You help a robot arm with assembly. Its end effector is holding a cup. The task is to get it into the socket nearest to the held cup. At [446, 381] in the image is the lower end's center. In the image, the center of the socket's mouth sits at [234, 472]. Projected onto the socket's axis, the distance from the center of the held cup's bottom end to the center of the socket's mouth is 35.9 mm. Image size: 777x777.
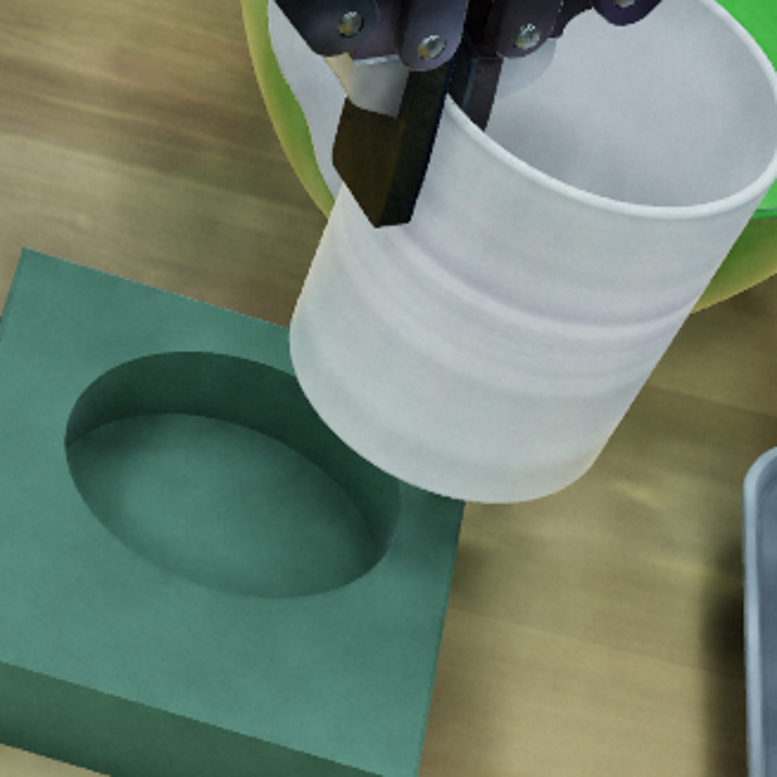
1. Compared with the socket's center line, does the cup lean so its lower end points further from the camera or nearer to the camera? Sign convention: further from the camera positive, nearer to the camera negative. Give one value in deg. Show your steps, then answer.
If it were straight, the cup would be seen about 50° from end-on
It's seen about 49° from end-on
Its top leans 50 - 49 = 1° nearer to the camera, so its lower end points further from the camera
Final answer: +1
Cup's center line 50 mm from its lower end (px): [537, 197]
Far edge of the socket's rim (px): [276, 367]
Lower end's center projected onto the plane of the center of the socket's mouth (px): [393, 512]
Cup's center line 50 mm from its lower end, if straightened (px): [524, 188]
